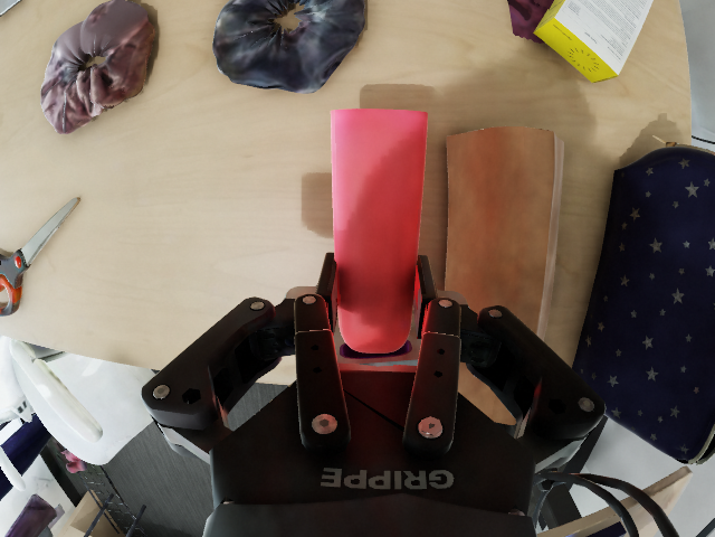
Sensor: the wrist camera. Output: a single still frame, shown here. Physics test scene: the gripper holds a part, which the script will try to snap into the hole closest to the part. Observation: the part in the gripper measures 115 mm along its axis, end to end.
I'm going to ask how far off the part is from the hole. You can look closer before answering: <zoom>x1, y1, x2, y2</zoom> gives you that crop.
<zoom>160, 30, 570, 440</zoom>
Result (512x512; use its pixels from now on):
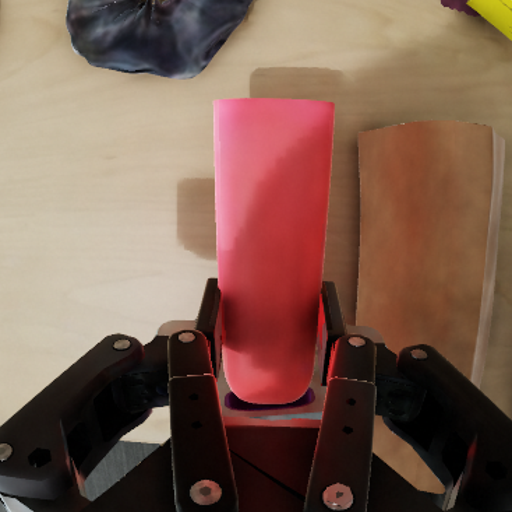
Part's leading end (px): (268, 398)
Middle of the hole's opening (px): (269, 397)
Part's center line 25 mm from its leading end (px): (270, 344)
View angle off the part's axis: 57 degrees
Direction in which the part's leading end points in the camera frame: [-0.01, 0.94, 0.34]
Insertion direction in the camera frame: [0.07, 0.95, 0.29]
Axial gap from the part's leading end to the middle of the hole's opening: 3.6 mm
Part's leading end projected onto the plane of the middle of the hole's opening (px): (269, 405)
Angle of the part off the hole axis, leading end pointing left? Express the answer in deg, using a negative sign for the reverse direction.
5
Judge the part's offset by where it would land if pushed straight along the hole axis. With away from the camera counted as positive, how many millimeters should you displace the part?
6.5 mm
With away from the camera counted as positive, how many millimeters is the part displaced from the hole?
-6.5 mm
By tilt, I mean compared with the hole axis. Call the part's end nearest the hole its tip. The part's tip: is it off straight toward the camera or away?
Away, by 3°.
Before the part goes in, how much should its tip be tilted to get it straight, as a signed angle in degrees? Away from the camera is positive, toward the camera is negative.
-3°
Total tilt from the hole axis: 5 degrees
